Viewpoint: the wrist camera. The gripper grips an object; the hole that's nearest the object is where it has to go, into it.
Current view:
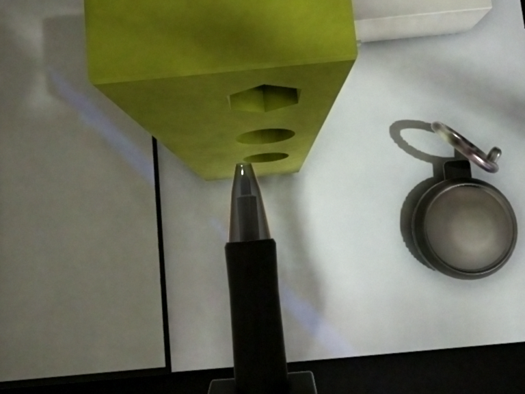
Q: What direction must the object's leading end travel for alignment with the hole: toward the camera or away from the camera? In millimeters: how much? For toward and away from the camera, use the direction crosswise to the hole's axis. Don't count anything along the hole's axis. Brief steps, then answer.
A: Leading end at x=243, y=163, hole at x=265, y=136
Gap along the axis ≈ 4.8 mm
Pushed straight in, it lands at x=241, y=142
Its miss has a component of 3.8 px away from the camera
Scale that way ≈ 1.1 px/mm
Offset = 3.8 / 1.1 = 3.5 mm
=> Toward, 3.5 mm
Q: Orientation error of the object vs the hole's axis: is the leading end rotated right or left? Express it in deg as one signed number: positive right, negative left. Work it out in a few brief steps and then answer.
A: Leading end at x=243, y=163
30 mm back along its center line: x=255, y=301
If it were straight, that would be at x=256, y=301
The difference has a component of 1.0 px left
At about 4.65 px/mm, that's 1.0 / 4.65 = 0.2 mm
Its tail end leans asin(0.2 / 30) = 0° that way
=> 0
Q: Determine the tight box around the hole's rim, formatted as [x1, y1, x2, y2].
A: [235, 128, 295, 144]
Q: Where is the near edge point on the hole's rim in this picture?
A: x=265, y=128
